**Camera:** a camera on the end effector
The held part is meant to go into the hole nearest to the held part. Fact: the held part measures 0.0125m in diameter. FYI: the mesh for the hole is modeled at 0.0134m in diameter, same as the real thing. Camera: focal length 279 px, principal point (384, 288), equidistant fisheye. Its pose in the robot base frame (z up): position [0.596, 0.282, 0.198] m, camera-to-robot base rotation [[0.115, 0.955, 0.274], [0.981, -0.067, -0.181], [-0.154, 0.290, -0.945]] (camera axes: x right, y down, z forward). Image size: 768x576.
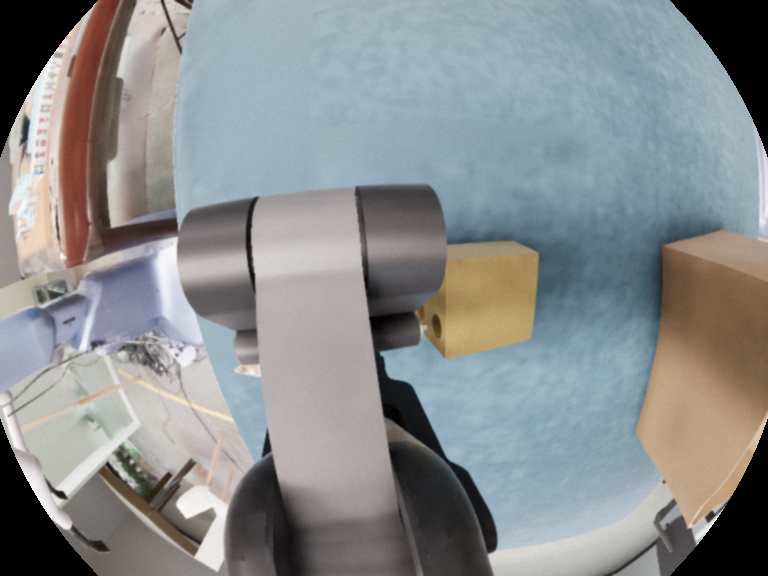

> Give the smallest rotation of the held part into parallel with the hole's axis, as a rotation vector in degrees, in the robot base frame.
[13, -1, 0]
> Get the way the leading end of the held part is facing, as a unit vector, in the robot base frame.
[0.05, 0.83, -0.55]
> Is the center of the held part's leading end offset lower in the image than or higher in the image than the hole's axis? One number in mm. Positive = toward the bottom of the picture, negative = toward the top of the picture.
-0.9
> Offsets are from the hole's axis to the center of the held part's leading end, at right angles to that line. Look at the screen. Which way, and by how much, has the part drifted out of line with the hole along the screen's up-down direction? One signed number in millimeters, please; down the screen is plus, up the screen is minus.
-0.9 mm
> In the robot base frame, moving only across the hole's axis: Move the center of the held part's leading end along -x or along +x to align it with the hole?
+x
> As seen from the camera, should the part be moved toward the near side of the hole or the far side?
far
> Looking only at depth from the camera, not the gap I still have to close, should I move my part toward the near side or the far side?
Toward the far side.
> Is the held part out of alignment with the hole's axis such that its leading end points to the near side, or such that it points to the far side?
far side
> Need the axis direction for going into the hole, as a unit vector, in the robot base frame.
[0.05, 0.93, -0.36]
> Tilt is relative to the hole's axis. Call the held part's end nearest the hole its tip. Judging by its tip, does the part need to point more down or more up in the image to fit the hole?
down
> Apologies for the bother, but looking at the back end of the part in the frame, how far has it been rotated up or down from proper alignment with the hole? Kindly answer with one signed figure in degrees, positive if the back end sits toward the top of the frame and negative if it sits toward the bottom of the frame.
-5°
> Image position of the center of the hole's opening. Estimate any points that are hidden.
(436, 326)
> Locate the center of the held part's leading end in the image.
(426, 326)
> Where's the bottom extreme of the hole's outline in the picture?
(438, 338)
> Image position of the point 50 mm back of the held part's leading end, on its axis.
(334, 349)
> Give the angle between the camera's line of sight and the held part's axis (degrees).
61°
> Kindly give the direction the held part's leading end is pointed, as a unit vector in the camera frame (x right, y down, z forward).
[0.91, -0.17, 0.39]
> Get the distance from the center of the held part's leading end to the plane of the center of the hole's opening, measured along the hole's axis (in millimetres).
6.6 mm
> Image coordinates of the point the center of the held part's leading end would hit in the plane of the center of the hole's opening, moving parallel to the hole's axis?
(438, 324)
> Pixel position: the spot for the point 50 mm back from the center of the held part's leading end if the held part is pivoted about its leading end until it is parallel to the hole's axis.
(330, 340)
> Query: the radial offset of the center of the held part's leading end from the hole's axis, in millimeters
2.7 mm
